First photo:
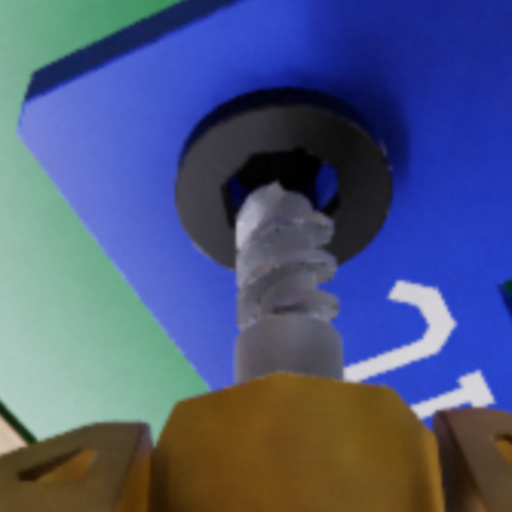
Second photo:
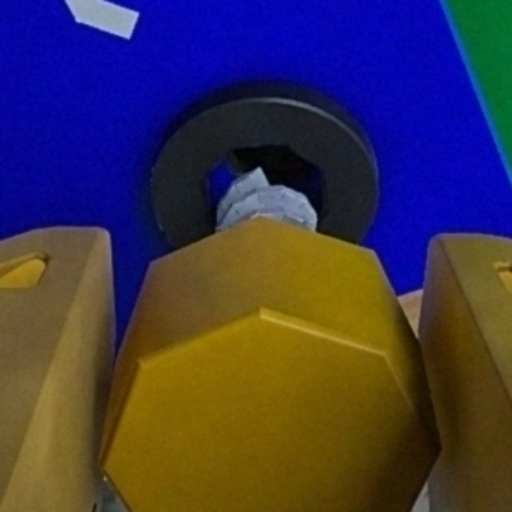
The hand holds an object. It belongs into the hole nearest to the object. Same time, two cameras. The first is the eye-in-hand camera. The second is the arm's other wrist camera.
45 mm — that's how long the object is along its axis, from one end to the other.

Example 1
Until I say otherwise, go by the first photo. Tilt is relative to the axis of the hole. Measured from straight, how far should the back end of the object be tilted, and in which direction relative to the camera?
11°, toward the camera
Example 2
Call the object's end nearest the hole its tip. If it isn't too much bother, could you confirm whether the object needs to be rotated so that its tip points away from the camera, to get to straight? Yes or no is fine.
Yes
